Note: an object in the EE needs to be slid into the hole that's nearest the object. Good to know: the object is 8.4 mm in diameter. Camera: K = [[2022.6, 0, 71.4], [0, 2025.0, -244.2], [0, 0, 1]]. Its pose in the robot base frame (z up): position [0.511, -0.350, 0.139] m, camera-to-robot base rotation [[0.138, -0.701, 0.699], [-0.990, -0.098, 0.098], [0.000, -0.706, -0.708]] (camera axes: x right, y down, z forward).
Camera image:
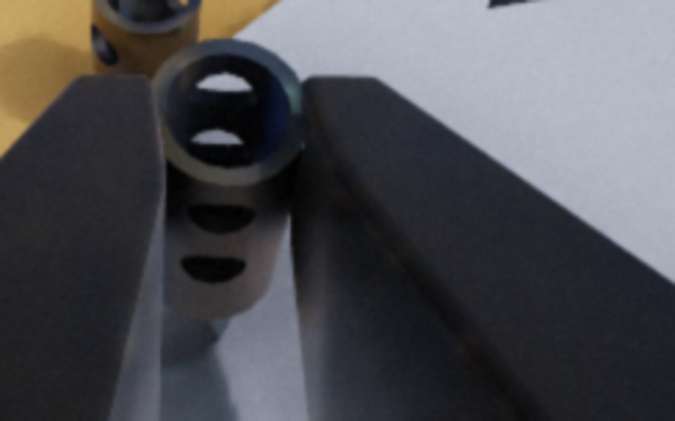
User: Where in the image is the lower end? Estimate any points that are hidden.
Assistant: [206, 253]
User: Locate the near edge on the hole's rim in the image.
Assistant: [140, 368]
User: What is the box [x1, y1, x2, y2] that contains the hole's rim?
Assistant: [57, 205, 237, 368]
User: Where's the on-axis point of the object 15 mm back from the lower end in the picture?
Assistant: [223, 136]
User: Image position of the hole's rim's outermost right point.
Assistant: [239, 292]
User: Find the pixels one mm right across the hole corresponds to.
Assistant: 16.1
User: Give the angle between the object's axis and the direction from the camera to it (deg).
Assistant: 23.9°
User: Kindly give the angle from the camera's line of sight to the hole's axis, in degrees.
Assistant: 30.3°
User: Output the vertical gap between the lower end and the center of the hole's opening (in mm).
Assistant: 7.4 mm
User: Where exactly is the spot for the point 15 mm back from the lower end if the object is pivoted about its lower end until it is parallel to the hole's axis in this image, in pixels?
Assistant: [219, 104]
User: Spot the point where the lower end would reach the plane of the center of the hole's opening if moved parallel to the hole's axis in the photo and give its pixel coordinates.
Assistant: [200, 317]
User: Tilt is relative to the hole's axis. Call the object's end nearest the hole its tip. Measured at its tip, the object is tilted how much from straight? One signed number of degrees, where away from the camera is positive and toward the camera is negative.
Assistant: +7.5°
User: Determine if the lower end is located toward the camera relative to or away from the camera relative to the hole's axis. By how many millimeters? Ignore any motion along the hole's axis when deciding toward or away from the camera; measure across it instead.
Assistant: toward, 2.0 mm
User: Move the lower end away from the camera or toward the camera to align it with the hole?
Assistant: away
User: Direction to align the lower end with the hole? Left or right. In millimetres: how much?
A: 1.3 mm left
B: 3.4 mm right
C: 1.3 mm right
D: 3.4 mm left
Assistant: D
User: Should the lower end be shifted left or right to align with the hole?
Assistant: left
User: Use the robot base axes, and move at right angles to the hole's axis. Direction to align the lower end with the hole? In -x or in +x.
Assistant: +x
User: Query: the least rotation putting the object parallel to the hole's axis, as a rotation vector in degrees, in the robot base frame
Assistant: [-2, 7, 0]
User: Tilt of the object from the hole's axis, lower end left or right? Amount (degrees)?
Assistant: left, 1.3°
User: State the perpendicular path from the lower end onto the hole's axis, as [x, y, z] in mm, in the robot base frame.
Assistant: [1.8, 3.5, 0.0]
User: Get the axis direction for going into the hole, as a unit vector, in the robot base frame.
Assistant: [0.00, 0.00, -1.00]
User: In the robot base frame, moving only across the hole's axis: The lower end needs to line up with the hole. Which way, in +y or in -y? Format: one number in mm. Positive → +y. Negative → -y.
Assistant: +3.5
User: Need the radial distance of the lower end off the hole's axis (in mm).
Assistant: 3.9 mm
